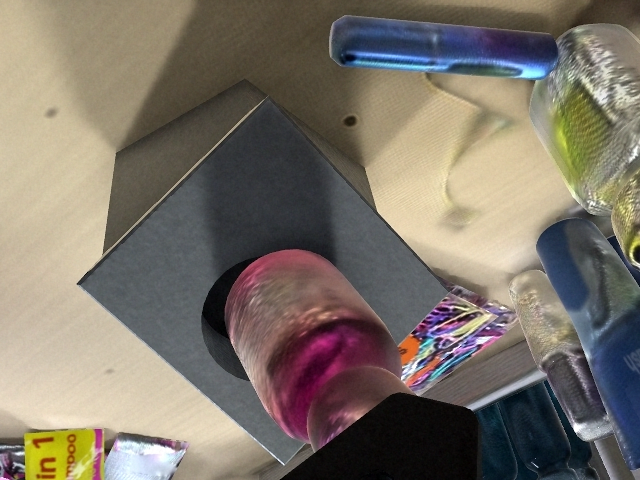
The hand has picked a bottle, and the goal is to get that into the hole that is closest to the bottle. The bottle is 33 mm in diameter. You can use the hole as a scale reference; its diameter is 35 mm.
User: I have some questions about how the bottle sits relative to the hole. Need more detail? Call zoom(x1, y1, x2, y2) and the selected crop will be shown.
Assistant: zoom(90, 110, 460, 480)
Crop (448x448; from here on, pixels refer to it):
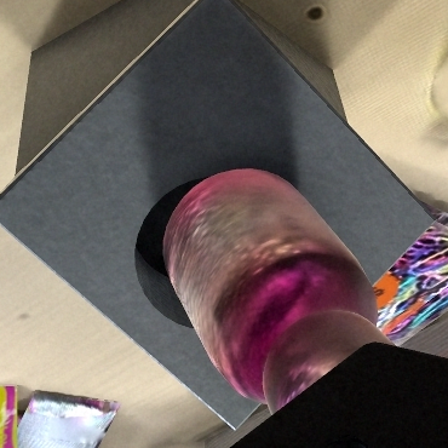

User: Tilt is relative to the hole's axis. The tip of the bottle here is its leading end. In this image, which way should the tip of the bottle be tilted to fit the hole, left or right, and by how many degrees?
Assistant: Right, 6.9 degrees

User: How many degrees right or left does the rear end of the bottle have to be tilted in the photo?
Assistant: 6.9° left.

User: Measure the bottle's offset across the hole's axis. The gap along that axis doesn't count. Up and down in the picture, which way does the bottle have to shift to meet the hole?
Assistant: Down

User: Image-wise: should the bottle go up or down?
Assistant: Down

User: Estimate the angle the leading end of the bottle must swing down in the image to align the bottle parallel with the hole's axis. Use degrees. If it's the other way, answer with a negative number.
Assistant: +12.3

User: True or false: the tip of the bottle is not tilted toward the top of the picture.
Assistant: False
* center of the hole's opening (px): [214, 254]
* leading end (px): [233, 233]
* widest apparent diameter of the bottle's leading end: 141 px
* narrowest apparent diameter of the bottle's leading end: 121 px
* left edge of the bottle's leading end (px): [164, 240]
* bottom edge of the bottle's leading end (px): [230, 295]
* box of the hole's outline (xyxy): [134, 176, 290, 329]
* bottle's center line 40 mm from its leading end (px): [299, 330]
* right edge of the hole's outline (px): [291, 249]
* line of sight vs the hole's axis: 16.3°
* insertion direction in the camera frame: [-0.22, -0.12, 0.97]
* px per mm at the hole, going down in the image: 4.4
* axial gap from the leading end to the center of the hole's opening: 3.5 mm
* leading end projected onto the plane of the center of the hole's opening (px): [231, 229]
